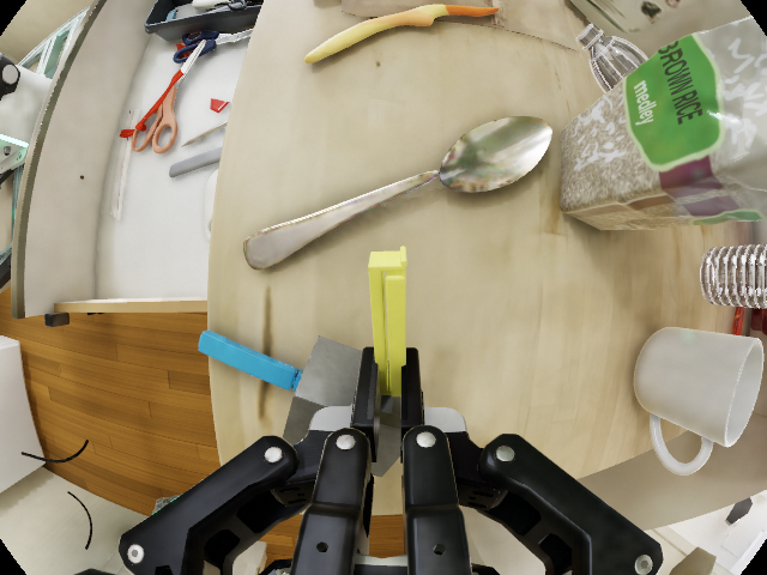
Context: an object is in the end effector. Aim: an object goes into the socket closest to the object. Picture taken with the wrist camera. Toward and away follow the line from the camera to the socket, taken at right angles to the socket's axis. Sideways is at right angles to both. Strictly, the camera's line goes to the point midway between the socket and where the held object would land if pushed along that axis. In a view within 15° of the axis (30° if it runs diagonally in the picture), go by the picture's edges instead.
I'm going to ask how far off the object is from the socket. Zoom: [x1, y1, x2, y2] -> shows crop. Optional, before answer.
[330, 290, 520, 480]
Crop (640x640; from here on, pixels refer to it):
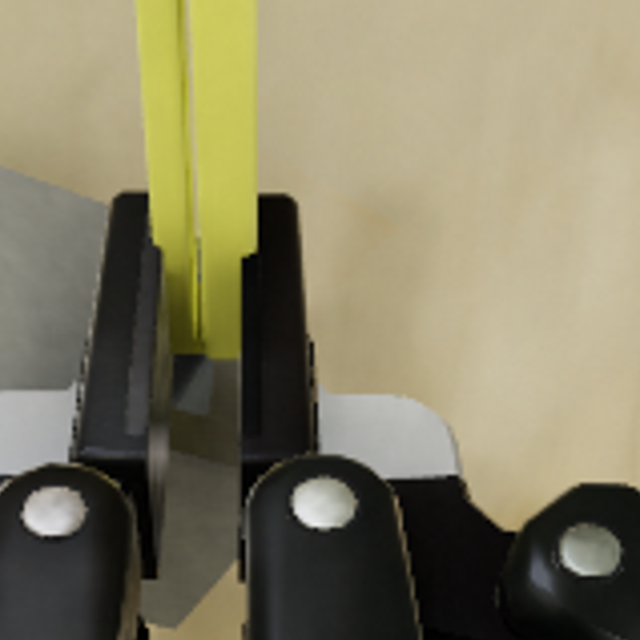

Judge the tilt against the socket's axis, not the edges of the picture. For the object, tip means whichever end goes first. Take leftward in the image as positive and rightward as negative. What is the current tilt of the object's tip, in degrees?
-21.0°

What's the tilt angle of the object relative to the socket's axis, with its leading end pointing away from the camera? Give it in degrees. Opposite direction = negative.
+9.4

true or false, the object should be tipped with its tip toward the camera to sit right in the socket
true

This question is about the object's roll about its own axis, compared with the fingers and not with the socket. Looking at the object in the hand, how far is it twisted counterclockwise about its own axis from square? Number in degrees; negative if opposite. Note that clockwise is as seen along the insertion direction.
+0.3

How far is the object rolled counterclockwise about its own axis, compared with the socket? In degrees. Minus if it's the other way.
+2.9
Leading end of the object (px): [209, 328]
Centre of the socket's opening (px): [168, 362]
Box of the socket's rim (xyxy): [119, 318, 214, 415]
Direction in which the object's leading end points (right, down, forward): [0.04, 0.87, 0.50]
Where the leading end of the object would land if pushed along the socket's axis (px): [180, 376]
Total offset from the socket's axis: 2.3 mm
